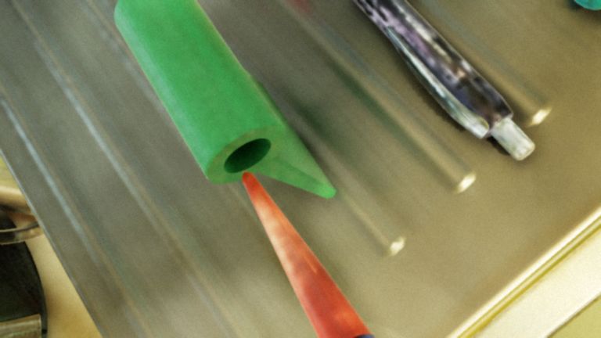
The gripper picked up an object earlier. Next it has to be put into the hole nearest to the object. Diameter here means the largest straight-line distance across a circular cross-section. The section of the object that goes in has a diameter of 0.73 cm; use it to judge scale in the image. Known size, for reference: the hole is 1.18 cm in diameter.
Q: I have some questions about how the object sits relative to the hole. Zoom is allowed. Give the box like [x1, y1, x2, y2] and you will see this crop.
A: [160, 80, 360, 280]
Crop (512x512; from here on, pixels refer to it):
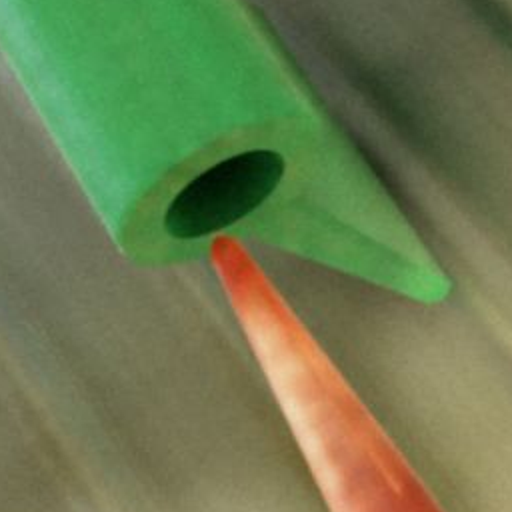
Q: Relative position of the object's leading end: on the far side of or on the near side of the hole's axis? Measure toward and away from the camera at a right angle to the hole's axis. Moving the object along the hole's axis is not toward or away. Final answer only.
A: far side
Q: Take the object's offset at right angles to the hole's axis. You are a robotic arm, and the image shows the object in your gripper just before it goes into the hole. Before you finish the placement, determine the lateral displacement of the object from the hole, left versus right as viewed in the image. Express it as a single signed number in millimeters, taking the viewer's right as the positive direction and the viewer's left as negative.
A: -2.6 mm
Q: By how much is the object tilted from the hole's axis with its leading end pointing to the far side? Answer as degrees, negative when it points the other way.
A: 22
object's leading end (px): (212, 230)
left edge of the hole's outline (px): (166, 232)
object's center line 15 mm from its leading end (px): (281, 341)
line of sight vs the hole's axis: 65°
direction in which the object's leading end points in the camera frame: [-0.44, -0.59, 0.68]
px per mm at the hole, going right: 11.7
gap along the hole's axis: 1.4 mm
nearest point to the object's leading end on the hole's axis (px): (233, 207)
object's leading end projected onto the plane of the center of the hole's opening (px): (204, 217)
